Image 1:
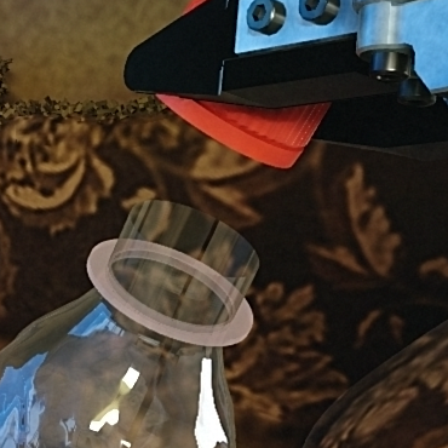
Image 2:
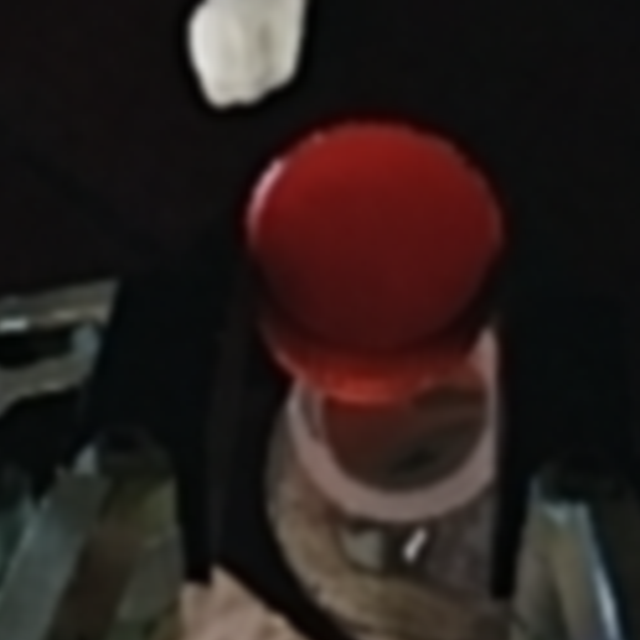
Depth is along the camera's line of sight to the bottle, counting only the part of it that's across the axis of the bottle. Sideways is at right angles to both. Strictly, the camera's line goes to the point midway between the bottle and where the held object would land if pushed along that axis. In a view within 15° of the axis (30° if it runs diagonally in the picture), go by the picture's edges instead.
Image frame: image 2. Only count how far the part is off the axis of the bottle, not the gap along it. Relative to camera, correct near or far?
Near

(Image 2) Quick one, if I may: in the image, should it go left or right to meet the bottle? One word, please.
left

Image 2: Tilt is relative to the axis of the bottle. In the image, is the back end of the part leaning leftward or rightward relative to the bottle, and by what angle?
Rightward, 9°

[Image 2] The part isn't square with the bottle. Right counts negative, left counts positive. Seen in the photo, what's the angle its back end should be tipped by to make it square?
9°

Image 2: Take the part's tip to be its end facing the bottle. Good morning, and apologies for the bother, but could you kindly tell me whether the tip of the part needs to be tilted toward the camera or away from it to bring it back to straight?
Toward

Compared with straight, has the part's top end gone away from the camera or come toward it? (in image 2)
Toward
